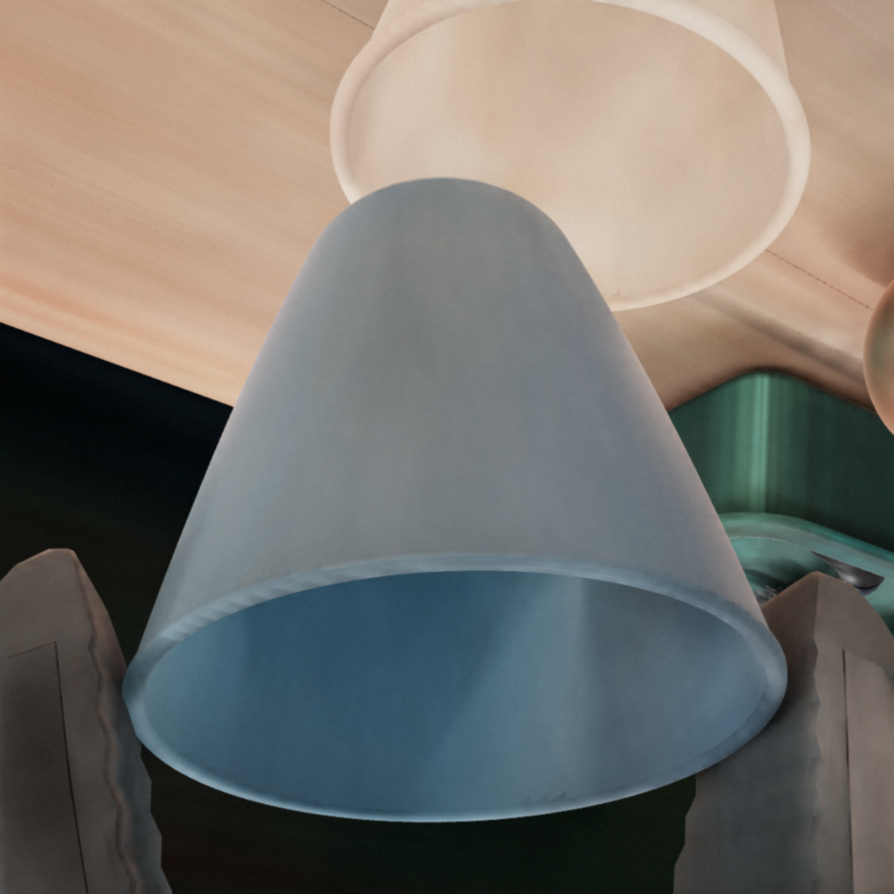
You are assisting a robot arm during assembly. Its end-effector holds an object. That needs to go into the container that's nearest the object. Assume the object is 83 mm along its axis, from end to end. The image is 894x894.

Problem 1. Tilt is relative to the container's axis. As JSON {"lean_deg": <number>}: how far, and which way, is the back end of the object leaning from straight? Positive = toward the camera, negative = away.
{"lean_deg": 15}
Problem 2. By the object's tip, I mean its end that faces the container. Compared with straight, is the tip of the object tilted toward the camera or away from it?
The tip is tilted 15° away from the camera.
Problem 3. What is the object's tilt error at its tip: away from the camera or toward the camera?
The tip is off by 15° away from the camera.
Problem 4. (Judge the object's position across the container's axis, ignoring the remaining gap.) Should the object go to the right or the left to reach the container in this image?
The right
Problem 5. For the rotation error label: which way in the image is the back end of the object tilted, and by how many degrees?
Right, 10°
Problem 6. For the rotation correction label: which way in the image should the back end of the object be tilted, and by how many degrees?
Left, 10°
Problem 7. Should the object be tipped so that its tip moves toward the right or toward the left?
Its tip should move toward the right.
